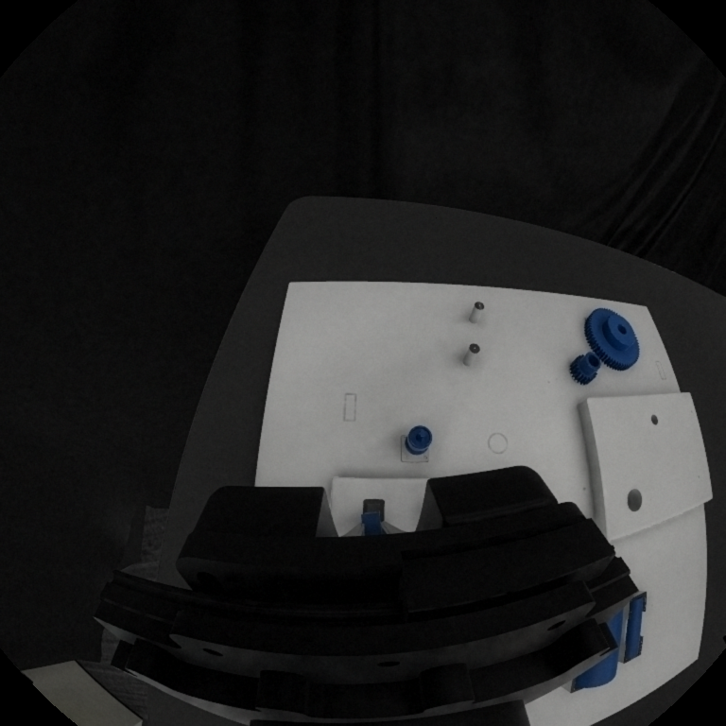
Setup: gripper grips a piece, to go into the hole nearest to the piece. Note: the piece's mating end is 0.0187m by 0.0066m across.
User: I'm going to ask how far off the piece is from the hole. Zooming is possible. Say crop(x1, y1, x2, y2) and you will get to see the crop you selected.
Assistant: crop(320, 470, 420, 570)
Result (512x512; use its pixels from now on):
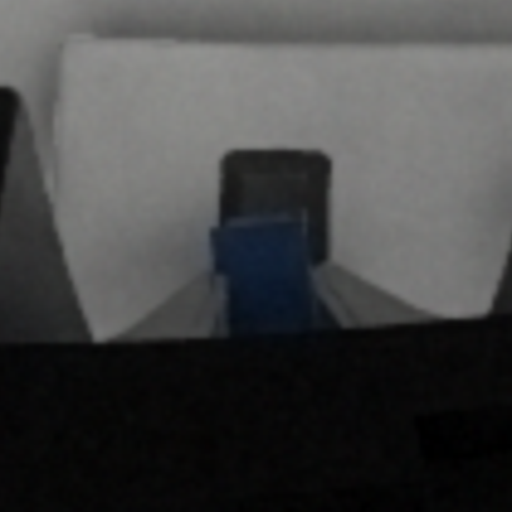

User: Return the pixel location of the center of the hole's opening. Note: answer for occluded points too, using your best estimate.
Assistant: (273,255)

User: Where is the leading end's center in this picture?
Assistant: (266,294)

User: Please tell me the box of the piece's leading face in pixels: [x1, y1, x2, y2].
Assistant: [226, 211, 306, 375]

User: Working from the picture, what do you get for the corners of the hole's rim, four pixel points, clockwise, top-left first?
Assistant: (241,170), (309,171), (305,339), (237,338)

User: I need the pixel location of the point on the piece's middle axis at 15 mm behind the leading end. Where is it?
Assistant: (270,332)

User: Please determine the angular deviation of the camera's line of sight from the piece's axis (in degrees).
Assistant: 15 degrees

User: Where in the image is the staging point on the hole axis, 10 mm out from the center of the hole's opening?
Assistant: (274,253)

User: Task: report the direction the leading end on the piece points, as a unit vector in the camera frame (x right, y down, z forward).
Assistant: [0.00, 0.25, 0.97]

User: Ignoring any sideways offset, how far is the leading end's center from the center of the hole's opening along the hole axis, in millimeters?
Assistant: Hard to tell when looking along the axis: about 1 to 20 mm. A look from the side would settle it.

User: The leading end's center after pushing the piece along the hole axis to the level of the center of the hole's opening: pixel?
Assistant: (266,294)

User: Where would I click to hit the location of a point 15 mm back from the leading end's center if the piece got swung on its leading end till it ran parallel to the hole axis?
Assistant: (268,296)

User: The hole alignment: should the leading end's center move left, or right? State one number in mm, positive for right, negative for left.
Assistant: 1

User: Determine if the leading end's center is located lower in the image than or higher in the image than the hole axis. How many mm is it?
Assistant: Lower, 5 mm

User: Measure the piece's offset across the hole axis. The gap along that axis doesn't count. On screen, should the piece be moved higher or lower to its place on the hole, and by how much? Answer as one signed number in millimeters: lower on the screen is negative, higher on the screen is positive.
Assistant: +5 mm

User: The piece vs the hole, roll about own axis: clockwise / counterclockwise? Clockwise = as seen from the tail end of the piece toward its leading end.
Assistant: Counterclockwise

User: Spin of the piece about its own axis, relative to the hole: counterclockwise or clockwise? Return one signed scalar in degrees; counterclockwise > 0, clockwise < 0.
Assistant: 8

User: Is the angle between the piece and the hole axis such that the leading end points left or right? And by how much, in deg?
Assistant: Left, 1 degree

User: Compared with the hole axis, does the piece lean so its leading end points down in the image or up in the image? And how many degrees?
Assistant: Up, 15 degrees

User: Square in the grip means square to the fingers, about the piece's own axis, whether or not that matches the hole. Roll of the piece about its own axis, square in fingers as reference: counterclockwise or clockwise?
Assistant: Counterclockwise
